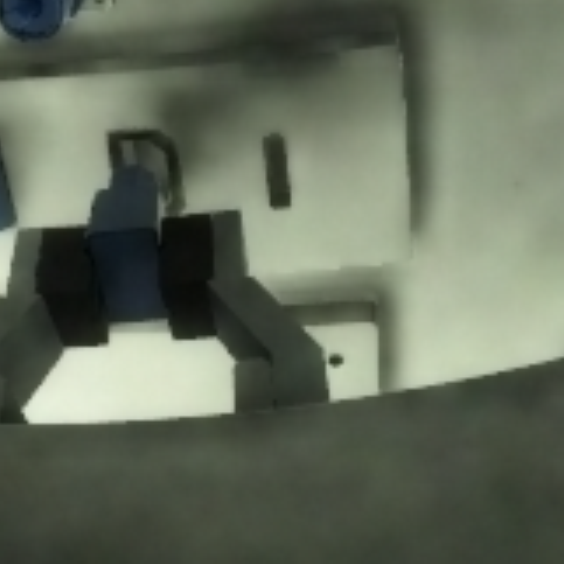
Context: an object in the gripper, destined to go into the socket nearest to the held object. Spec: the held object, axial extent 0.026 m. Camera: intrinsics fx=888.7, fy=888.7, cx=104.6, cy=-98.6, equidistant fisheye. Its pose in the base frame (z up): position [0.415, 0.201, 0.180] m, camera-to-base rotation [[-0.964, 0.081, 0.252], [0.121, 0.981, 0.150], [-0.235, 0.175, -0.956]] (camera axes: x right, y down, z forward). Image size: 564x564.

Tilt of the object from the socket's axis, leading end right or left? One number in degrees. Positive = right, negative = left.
-9
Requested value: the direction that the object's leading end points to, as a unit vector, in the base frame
[0.13, -0.08, -0.99]
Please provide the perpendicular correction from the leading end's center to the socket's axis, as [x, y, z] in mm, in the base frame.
[0.6, 0.1, 0.0]
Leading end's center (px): (140, 202)
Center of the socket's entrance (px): (147, 178)
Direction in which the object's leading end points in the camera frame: [0.10, -0.24, 0.97]
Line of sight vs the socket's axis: 30 degrees
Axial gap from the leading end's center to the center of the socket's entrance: 11 mm
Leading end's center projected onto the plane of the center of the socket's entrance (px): (150, 177)
